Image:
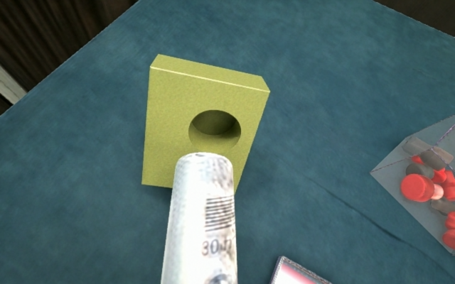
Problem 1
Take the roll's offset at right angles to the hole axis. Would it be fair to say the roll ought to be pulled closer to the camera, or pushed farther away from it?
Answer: pulled
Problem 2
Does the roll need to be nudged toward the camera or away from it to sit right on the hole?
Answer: Toward it
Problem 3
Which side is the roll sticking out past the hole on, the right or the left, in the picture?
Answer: left
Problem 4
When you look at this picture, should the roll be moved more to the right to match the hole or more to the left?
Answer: right
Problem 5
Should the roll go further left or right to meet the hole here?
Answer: right
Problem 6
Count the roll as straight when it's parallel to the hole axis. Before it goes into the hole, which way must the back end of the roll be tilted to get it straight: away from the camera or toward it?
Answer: The back end must be tilted 25° toward the camera.
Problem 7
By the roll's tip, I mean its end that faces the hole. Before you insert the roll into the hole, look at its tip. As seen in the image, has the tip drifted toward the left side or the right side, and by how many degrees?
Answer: The right side, 3 degrees
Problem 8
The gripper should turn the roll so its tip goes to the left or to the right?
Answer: So the tip goes to the left.
